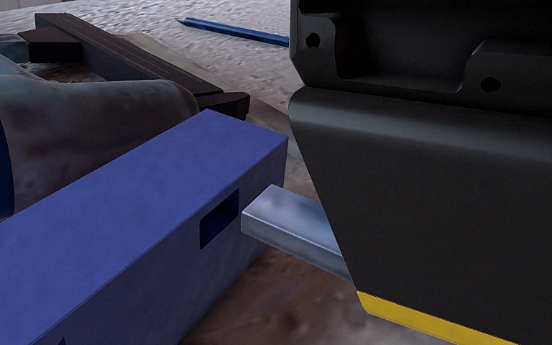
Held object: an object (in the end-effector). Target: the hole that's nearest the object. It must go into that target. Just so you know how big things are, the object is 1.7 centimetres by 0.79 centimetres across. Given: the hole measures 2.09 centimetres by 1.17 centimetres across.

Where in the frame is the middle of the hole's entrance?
[220, 217]
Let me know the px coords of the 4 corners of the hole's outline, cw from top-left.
[199, 220], [239, 186], [238, 215], [199, 251]
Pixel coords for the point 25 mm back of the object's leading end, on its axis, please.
[333, 239]
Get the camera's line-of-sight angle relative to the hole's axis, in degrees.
64°
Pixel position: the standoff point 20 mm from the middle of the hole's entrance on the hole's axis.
[276, 242]
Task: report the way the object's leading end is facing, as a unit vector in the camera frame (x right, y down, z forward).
[-0.86, -0.34, 0.38]
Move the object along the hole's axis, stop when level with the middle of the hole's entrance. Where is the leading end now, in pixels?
[224, 193]
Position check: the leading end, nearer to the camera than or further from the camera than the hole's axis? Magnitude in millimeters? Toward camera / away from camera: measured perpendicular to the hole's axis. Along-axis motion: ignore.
Nearer, 3.8 mm
